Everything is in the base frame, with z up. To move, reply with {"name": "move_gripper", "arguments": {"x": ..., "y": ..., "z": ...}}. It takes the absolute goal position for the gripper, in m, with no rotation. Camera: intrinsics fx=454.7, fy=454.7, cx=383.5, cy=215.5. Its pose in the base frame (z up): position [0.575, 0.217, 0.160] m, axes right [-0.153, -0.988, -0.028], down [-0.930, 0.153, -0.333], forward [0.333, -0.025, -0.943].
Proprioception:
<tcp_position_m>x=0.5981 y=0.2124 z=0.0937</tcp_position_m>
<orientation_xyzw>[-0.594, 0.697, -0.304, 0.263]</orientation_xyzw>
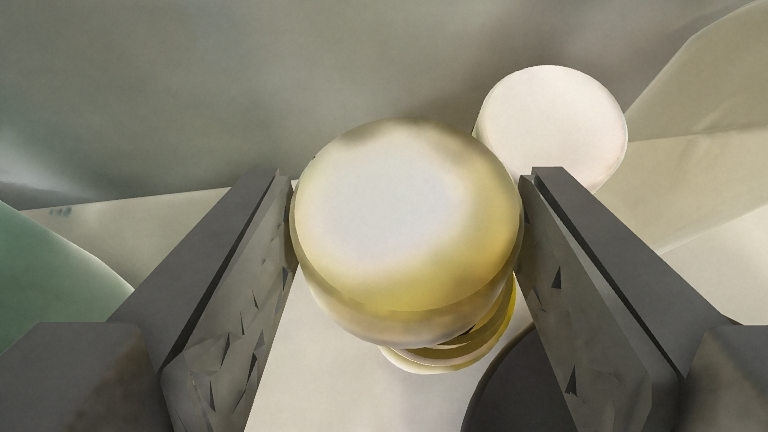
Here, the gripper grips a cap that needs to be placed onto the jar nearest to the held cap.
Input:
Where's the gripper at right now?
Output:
x=0.5981 y=0.2124 z=0.0937

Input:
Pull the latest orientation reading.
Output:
[-0.594, 0.697, -0.304, 0.263]

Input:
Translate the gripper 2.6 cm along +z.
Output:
{"name": "move_gripper", "arguments": {"x": 0.5981, "y": 0.2124, "z": 0.1197}}
